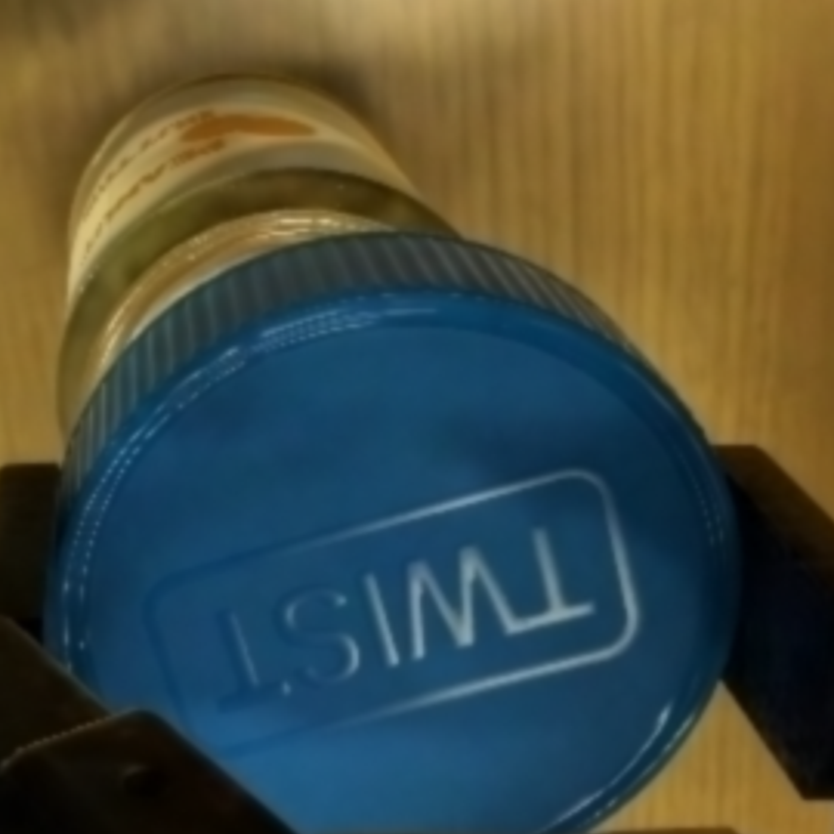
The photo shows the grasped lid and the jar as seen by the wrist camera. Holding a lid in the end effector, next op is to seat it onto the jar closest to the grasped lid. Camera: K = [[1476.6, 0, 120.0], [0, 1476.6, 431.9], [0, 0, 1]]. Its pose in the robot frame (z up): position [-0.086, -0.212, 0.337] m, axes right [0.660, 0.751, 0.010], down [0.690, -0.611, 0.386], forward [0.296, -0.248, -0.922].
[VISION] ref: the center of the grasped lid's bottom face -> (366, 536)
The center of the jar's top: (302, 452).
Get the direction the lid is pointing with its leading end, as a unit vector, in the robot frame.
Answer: [0.01, 0.01, -1.00]
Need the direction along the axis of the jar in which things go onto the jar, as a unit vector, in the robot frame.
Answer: [0.00, 0.00, -1.00]
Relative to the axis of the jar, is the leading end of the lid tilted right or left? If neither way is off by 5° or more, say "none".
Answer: none
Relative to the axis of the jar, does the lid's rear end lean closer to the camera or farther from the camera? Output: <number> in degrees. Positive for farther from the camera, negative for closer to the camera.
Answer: 0
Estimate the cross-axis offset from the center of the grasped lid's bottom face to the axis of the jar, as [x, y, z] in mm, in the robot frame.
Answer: [7.7, -7.7, 0.0]
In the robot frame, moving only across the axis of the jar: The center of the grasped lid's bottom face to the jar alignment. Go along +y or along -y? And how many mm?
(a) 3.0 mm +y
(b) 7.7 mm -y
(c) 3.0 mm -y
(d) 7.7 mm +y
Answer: b
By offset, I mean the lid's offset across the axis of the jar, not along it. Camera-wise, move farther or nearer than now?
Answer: Farther
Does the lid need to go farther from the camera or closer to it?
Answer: Farther from the camera, by 9.9 mm.
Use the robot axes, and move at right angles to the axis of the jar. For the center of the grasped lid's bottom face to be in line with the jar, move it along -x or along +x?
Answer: +x
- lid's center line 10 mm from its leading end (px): (379, 577)
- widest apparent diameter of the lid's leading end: 635 px
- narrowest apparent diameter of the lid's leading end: 559 px
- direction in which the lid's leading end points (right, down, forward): [0.01, -0.38, 0.92]
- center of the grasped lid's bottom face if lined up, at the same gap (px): (354, 618)
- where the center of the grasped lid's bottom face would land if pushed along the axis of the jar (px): (311, 384)
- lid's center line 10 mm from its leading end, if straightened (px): (381, 578)
